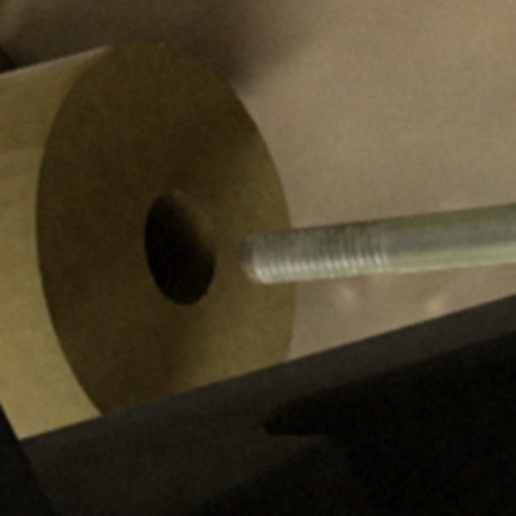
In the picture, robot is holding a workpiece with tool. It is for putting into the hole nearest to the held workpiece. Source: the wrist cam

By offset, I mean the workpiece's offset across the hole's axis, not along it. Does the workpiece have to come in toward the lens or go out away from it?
in

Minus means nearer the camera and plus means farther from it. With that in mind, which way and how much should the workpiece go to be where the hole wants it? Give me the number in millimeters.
-3.4 mm

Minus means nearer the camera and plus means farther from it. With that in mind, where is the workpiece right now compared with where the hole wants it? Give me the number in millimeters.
+3.4 mm

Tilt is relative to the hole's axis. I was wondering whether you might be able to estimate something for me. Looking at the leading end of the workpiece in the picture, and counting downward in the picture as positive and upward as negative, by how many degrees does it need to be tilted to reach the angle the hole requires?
+3°

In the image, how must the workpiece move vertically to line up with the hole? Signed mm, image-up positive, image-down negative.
+2.0 mm

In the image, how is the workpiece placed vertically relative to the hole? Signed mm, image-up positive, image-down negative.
-2.0 mm

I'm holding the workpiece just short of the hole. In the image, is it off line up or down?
down
